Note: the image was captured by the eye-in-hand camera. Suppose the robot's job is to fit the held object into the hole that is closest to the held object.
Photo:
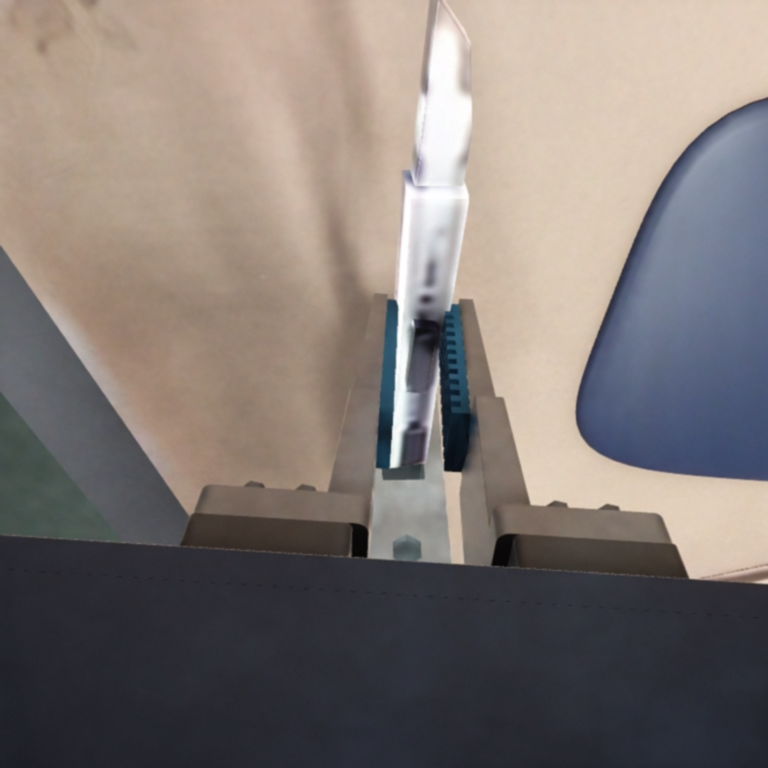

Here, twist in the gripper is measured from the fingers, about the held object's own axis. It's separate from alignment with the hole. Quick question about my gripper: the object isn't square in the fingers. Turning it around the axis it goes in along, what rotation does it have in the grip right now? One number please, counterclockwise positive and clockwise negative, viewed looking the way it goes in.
13°
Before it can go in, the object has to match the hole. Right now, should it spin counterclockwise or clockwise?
clockwise
